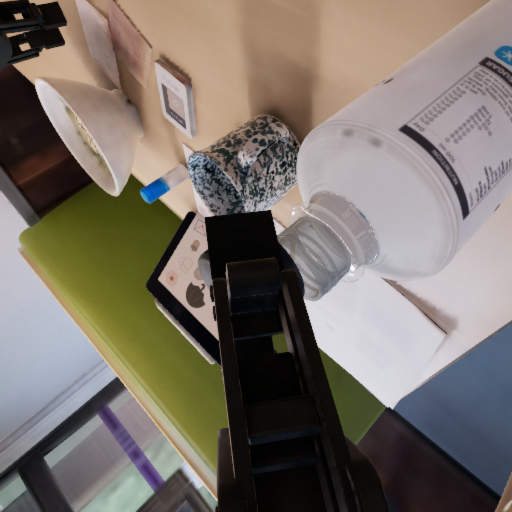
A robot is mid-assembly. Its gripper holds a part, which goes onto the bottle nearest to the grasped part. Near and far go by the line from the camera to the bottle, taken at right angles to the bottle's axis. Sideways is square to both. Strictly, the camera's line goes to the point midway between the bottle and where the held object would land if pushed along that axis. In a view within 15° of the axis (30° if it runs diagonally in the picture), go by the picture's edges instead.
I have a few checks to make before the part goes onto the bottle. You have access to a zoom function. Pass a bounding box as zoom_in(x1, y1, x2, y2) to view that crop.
zoom_in(200, 160, 390, 350)
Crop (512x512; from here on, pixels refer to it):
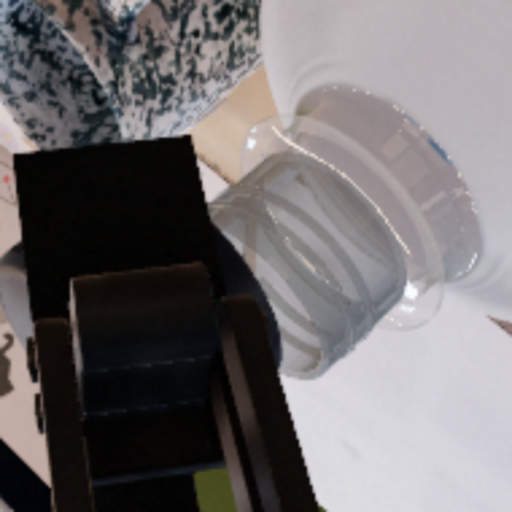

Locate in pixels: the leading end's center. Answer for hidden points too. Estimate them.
(187, 276)

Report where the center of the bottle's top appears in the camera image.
(248, 303)

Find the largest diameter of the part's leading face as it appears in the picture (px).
263 px

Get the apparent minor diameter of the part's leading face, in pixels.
102 px

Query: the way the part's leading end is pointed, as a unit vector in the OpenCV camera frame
[0.72, -0.59, 0.37]

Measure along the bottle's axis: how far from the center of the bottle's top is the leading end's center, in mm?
5.1 mm

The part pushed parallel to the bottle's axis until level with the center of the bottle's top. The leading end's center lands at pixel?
(217, 250)

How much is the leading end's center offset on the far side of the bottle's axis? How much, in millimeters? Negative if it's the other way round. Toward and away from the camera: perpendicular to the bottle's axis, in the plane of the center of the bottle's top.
-3.4

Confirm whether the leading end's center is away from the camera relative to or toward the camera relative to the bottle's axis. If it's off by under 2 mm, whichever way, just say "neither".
toward

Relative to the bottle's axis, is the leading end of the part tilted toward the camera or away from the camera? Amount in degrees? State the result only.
0°

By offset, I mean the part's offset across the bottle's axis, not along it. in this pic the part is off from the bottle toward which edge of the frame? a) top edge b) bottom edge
a

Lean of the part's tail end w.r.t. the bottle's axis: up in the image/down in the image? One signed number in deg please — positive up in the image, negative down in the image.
0
